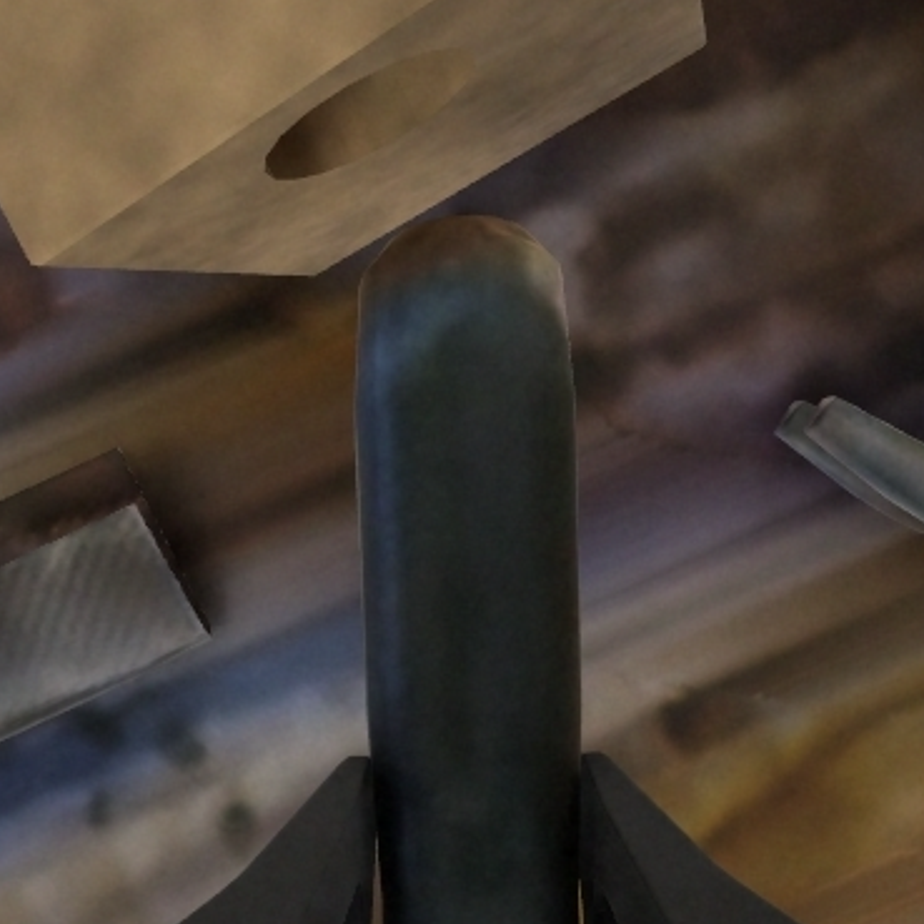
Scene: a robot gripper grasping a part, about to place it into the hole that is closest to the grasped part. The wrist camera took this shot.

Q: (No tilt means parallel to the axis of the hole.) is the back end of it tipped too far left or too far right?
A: left

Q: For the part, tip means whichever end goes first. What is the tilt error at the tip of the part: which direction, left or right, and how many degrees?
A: Right, 22°

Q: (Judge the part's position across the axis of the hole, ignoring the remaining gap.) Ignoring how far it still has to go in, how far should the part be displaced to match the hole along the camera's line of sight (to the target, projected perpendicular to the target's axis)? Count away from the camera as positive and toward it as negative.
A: -5 mm

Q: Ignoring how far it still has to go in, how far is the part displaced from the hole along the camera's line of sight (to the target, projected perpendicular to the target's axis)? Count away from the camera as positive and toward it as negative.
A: +5 mm

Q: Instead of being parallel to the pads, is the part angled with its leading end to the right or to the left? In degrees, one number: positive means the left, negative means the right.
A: +1

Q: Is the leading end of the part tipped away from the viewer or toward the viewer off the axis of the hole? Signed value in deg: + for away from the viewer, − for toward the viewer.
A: +17

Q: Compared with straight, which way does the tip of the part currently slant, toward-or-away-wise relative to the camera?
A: Away from the camera

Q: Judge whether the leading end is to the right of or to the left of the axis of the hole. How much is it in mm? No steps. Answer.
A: right, 3 mm
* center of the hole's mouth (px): (369, 118)
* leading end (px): (458, 245)
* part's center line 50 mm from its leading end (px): (471, 627)
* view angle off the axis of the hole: 72 degrees
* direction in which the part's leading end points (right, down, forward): [-0.03, -0.99, 0.13]
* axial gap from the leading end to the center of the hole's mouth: 18 mm
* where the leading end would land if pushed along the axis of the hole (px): (398, 117)
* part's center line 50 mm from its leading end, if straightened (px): (617, 582)
